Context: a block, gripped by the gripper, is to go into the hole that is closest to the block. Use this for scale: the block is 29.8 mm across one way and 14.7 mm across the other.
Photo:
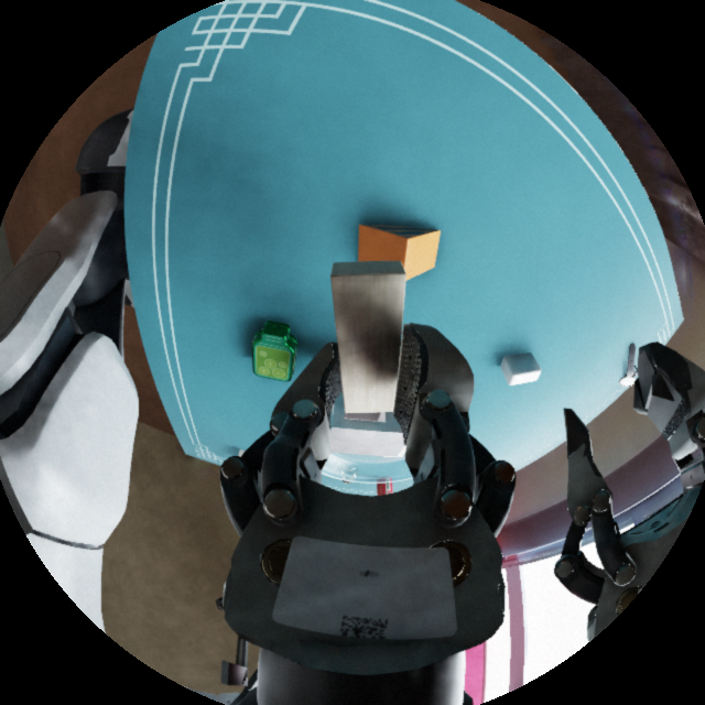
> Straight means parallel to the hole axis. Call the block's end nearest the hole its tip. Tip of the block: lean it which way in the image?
Left
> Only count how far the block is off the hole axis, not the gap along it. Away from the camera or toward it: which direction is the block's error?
Toward the camera.
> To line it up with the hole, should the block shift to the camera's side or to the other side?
the other side
